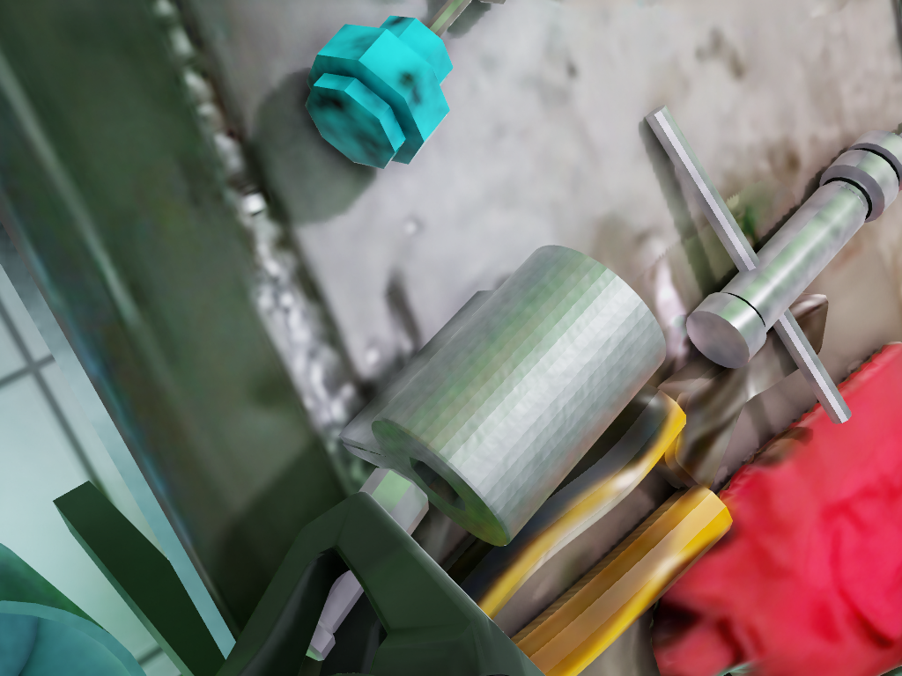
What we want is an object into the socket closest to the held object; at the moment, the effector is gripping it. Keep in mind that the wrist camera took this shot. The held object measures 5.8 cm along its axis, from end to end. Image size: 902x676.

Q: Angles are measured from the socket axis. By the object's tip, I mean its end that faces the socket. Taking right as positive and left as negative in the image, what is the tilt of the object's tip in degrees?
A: -7°

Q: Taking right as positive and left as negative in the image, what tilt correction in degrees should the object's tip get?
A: 7°

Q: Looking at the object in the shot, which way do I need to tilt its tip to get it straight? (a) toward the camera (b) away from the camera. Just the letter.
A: a

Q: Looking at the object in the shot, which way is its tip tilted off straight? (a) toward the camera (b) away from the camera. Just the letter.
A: b

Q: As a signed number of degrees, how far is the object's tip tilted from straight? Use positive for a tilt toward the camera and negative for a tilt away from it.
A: -6°

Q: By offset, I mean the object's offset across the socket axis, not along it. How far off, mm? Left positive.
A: 4 mm

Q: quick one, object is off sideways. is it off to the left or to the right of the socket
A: to the left

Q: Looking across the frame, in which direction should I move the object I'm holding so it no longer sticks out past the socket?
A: To the right.

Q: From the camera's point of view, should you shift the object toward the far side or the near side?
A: The far side
